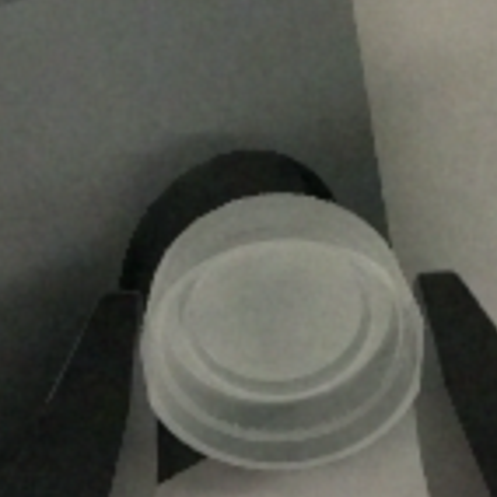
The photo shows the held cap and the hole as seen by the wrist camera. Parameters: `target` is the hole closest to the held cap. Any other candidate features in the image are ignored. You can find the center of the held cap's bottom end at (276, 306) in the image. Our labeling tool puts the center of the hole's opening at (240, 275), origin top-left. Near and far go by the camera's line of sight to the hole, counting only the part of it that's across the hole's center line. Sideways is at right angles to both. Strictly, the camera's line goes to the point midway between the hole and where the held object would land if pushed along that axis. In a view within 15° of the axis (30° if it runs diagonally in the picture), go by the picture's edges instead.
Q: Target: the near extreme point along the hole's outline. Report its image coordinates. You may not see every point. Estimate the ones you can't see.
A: (148, 207)
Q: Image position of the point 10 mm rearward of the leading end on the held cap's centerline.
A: (281, 357)
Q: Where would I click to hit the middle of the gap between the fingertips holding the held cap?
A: (263, 304)
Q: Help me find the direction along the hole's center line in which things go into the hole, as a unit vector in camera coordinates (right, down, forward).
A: [-0.46, -0.39, 0.80]
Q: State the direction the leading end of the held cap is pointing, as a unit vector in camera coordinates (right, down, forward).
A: [-0.02, -0.56, 0.83]
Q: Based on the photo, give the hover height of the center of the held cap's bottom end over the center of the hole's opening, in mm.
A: 10.5 mm
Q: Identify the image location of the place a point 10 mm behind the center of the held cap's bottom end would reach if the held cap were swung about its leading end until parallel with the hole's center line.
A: (323, 341)
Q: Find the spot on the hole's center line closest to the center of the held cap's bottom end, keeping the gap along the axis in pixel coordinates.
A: (281, 306)
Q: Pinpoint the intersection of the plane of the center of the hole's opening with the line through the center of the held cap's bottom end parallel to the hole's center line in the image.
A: (235, 275)
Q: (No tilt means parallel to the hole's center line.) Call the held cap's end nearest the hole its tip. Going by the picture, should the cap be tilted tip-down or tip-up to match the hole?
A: tip-down
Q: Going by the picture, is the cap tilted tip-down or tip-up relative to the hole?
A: tip-up
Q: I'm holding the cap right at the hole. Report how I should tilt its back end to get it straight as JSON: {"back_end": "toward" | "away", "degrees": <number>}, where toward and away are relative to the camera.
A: {"back_end": "away", "degrees": 15}
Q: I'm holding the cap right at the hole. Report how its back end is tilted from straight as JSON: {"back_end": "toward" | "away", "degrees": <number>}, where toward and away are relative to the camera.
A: {"back_end": "toward", "degrees": 15}
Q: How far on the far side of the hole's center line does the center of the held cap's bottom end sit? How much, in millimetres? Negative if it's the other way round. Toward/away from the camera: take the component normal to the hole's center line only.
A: -0.6
